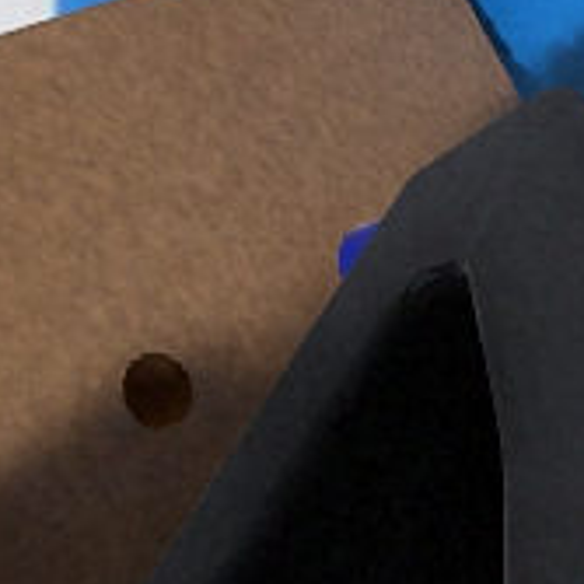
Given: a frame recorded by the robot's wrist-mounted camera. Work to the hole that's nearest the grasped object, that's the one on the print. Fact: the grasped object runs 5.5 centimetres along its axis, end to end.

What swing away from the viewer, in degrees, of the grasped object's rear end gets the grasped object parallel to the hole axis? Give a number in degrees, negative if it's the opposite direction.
6.1
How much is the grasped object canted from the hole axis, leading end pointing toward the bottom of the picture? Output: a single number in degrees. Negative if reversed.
-5.3
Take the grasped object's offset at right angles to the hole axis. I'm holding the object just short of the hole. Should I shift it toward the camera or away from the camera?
I should shift it away from the camera.
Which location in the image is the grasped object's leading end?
(368, 263)
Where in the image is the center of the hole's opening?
(158, 390)
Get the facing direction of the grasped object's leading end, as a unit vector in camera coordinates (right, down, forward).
[-0.66, 0.19, 0.72]
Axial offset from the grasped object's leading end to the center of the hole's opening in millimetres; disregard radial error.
34.5 mm
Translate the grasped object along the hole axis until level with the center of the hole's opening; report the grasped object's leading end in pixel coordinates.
(140, 368)
